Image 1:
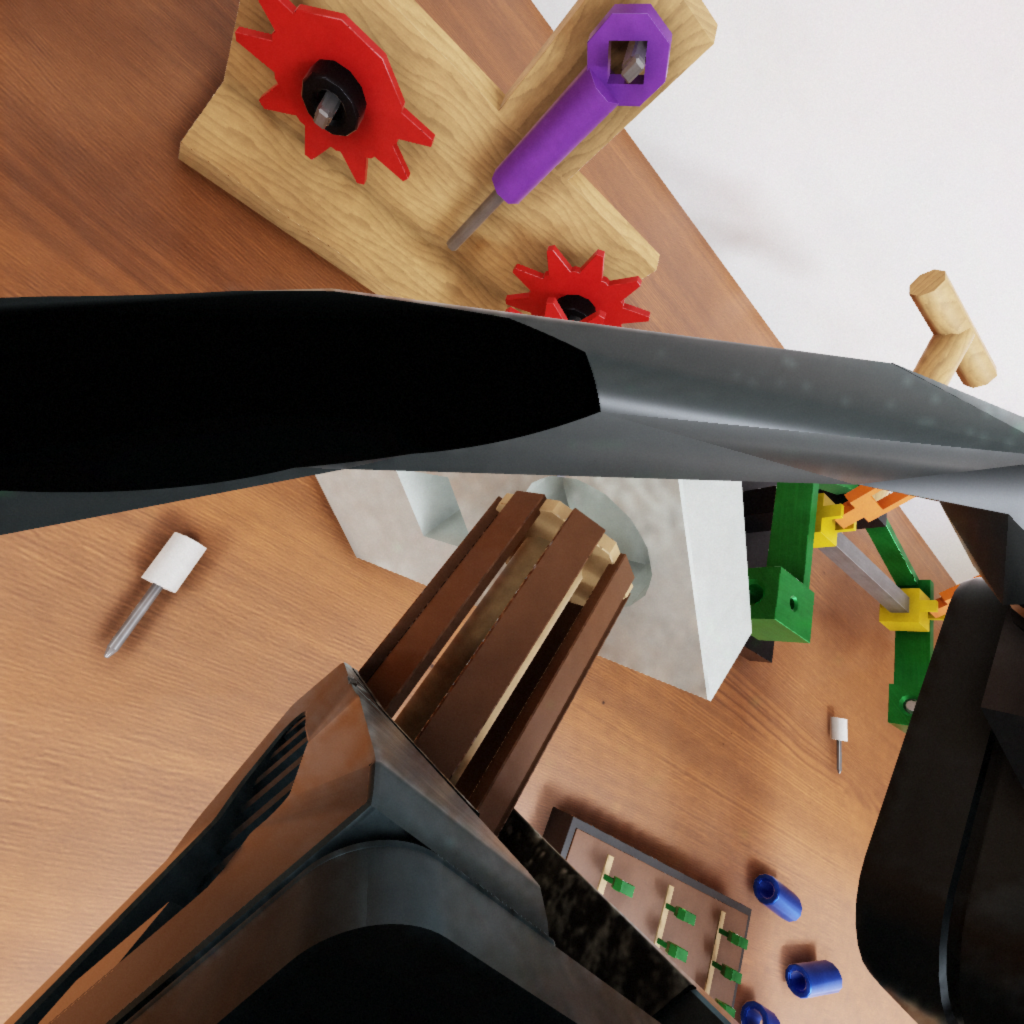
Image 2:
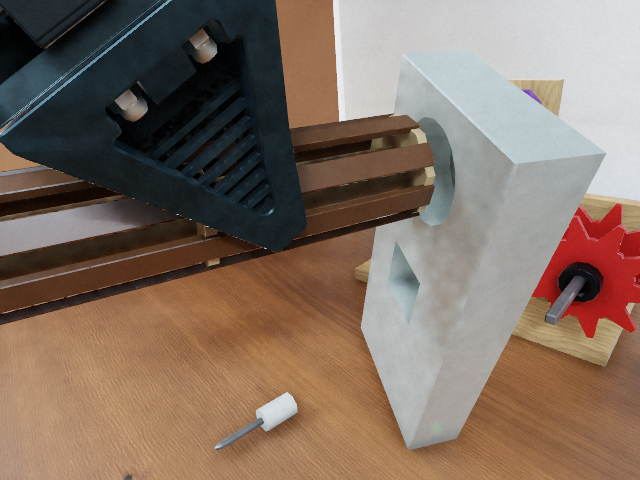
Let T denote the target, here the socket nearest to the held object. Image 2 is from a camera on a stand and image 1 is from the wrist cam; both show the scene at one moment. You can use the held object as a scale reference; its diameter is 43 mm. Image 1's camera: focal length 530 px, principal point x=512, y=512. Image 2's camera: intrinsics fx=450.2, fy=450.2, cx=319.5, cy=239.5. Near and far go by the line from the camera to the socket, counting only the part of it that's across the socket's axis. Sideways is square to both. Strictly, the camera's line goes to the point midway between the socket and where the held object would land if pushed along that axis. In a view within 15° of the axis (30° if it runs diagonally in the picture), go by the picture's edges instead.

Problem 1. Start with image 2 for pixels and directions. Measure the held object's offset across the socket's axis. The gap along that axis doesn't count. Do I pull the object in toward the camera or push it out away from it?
Pull it in toward the camera, 3.6 mm.
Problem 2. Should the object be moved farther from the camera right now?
No
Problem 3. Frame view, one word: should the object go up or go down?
down
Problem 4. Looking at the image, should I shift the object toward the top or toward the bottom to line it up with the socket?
Shift it toward the bottom of the image.
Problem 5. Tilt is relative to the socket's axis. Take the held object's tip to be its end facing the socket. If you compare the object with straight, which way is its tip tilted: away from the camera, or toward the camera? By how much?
Away from the camera, 12 degrees
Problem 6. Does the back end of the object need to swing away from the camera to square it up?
Yes
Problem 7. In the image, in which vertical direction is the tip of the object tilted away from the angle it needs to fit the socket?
Up
